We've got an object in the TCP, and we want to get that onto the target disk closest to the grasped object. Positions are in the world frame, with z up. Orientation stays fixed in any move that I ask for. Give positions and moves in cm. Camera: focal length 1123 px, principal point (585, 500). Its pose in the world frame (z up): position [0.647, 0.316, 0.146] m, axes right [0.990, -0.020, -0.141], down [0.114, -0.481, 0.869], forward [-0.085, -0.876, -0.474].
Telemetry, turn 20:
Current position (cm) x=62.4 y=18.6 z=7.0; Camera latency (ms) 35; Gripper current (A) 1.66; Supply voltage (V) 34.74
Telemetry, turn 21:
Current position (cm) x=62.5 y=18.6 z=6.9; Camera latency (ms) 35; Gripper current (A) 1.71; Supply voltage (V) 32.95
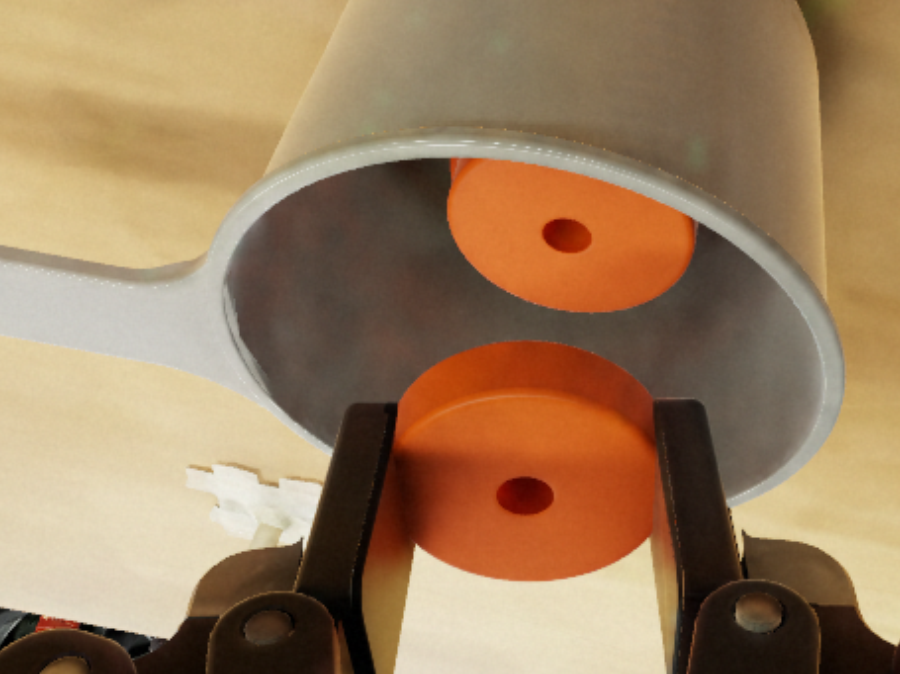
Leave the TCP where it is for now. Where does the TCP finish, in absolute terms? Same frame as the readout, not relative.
x=62.5 y=18.6 z=6.9
